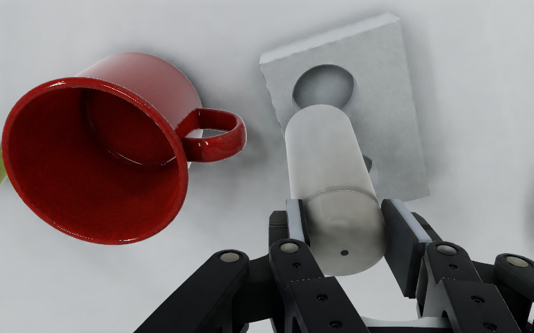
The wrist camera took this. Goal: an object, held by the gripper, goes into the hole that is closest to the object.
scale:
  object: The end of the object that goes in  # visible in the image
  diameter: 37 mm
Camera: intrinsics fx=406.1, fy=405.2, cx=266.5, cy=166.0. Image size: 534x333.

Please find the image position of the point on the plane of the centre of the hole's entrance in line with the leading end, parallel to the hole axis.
(316, 123)
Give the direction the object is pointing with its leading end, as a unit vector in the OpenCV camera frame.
[-0.02, -0.62, 0.78]
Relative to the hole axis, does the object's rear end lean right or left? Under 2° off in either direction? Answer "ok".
ok
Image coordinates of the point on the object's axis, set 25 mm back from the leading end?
(323, 158)
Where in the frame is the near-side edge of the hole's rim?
(318, 65)
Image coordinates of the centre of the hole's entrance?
(325, 97)
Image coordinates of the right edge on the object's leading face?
(349, 123)
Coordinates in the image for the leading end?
(317, 131)
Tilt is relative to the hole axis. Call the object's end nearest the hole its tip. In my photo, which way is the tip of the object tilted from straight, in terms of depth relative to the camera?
Toward the camera
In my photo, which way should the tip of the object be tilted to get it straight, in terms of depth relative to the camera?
Away from the camera
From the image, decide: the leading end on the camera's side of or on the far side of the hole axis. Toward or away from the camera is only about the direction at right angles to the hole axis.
Far side
